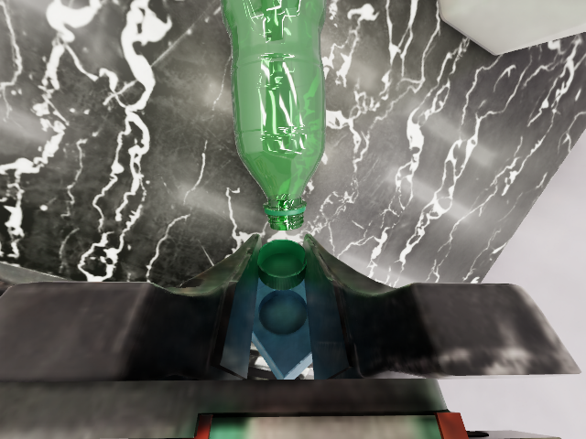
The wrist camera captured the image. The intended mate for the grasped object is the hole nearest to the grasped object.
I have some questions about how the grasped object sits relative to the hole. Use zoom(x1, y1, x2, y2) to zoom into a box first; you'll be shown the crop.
zoom(200, 240, 330, 370)
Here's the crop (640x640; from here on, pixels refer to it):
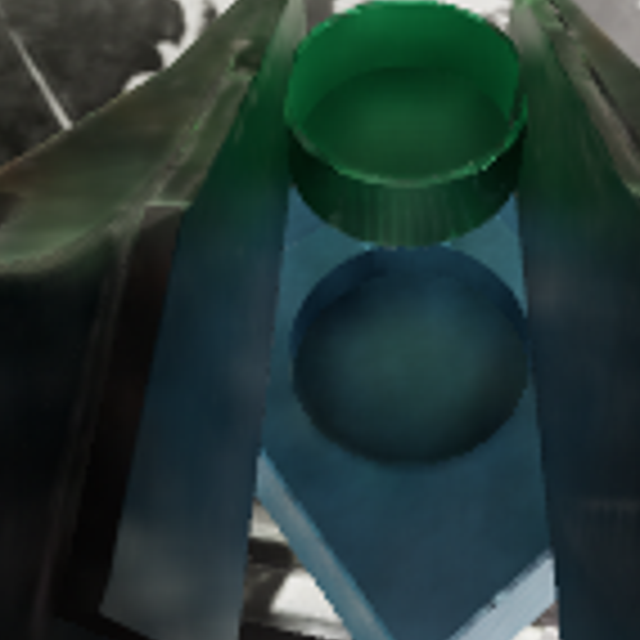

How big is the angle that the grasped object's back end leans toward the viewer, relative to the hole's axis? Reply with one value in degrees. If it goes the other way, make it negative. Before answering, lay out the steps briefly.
Leading end at (406,152)
10 mm back along its center line: (407,99)
If it were straight, that would be at (406,97)
The difference has a component of 1.9 px toward the viewer
At about 6.17 px/mm, that's 1.9 / 6.17 = 0.3 mm
Its back end leans asin(0.3 / 10) = 2° that way, so its leading end points away from the viewer
=> 2

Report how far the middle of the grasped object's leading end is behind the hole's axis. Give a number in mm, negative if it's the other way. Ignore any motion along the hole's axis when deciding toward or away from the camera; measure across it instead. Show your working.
Leading end at (406,152), hole at (410,344)
Gap along the axis ≈ 35.0 mm
Pushed straight in, it lands at (407,311)
Its miss has a component of 33.1 px away from the viewer
Scale that way ≈ 6.33 px/mm
Offset = 33.1 / 6.33 = 5.2 mm
=> 5.2

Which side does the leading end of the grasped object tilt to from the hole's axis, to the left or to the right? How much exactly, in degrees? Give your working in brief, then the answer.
Leading end at (406,152)
10 mm back along its center line: (407,99)
If it were straight, that would be at (406,97)
The difference has a component of 0.9 px to the right
At about 8.35 px/mm, that's 0.9 / 8.35 = 0.1 mm
Its back end leans asin(0.1 / 10) = 1° that way, so its leading end points to the left
=> Left, 1 degree
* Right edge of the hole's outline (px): (532,342)
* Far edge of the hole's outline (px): (410,242)
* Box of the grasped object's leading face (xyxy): [288, 65, 523, 254]
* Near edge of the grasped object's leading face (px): (406,254)
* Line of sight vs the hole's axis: 31 degrees
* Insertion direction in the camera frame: [-0.03, 0.79, 0.61]
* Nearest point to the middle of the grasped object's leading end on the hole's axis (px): (410,185)
